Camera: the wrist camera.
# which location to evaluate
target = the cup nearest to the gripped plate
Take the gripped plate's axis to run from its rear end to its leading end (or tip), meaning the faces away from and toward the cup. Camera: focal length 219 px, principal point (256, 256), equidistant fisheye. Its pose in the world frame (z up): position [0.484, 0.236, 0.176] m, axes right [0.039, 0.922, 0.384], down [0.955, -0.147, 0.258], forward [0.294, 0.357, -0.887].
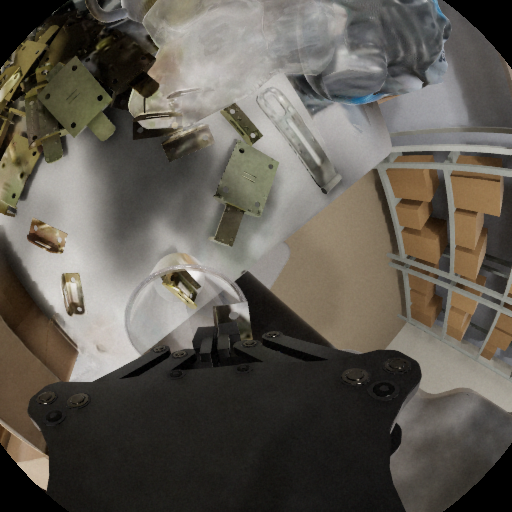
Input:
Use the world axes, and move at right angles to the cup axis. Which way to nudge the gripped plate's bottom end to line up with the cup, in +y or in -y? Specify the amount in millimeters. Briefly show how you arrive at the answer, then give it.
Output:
Move right ≈ -21.0 mm, along [-0.16, 0.99, 0.00]
Move away from the camera ≈ -6.7 mm, along [0.99, 0.16, 0.00]
y: -21.0 × 0.99 + -6.7 × 0.16 = -21.9 mm
Answer: 21.9 mm -y
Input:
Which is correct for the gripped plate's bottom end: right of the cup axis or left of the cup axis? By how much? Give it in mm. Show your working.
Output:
Leading end at (236, 339), cup at (188, 327)
Gap along the axis ≈ 15.6 mm
Pushed straight in, it lands at (227, 323)
Its miss has a component of 37.7 px right
Scale that way ≈ 1.79 px/mm
Offset = 37.7 / 1.79 = 21.1 mm
Answer: 21.1 mm right
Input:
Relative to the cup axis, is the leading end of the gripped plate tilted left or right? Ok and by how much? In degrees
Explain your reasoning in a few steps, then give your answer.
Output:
Leading end at (236, 339)
10 mm back along its center line: (237, 349)
If it were straight, that would be at (242, 351)
The difference has a component of 4.3 px left
At about 2.12 px/mm, that's 4.3 / 2.12 = 2.0 mm
Its rear end leans asin(2.0 / 10) = 12° that way, so its leading end points right
Answer: 12° right
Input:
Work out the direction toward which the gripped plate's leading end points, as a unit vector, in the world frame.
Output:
[0.17, 0.23, -0.96]
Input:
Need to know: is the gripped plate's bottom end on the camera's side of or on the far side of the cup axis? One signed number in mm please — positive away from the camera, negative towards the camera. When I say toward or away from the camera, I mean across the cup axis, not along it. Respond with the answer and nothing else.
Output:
+6.7
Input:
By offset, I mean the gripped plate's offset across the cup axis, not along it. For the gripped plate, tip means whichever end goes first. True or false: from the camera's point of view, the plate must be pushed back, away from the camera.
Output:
False
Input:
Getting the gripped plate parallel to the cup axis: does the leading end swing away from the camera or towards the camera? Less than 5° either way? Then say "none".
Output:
towards
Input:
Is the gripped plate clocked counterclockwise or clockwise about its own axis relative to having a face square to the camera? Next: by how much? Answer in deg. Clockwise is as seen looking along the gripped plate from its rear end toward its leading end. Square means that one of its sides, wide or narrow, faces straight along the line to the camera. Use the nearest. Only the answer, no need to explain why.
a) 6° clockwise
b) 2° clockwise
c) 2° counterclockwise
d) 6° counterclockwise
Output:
c
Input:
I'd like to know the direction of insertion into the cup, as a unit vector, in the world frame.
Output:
[0.00, 0.00, -1.00]
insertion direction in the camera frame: [-0.38, -0.26, 0.89]
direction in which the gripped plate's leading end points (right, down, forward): [-0.15, -0.12, 0.98]
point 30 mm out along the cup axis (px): (197, 364)
